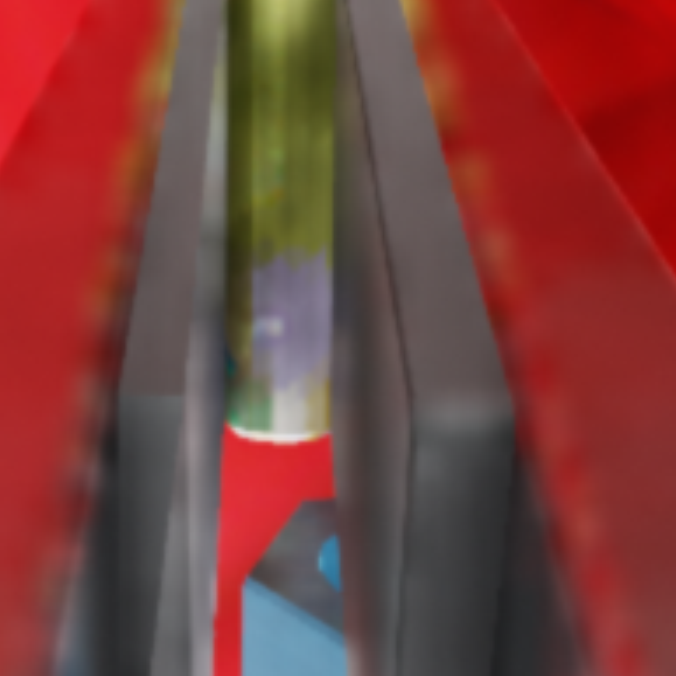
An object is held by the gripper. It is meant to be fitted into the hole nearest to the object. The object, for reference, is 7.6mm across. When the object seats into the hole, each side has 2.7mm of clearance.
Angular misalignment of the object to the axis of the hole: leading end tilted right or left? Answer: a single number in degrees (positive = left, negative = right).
-1

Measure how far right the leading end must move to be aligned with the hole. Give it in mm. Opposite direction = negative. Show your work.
Leading end at (281, 430), hole at (424, 564)
Gap along the axis ≈ 5.5 mm
Pushed straight in, it lands at (279, 507)
Its miss has a component of 147.5 px left
Scale that way ≈ 15.87 px/mm
Offset = 147.5 / 15.87 = 9.3 mm
=> 9.3

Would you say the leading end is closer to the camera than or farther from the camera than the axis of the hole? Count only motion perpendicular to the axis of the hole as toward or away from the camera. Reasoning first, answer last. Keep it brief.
Leading end at (281, 430), hole at (424, 564)
Gap along the axis ≈ 5.5 mm
Pushed straight in, it lands at (279, 507)
Its miss has a component of 47.6 px farther from the camera
Scale that way ≈ 7.37 px/mm
Offset = 47.6 / 7.37 = 6.5 mm
=> Farther

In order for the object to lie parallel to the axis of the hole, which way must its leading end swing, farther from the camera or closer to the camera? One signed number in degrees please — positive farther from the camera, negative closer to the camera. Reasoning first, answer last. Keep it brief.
If it were straight, the object would be seen about 66° from end-on
It's seen about 76° from end-on
Its tail end leans 76 - 66 = 10° farther from the camera, so its leading end points closer to the camera
=> 10
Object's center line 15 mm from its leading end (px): (283, 200)
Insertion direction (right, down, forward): [0.00, 0.96, 0.29]
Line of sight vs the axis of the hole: 62°
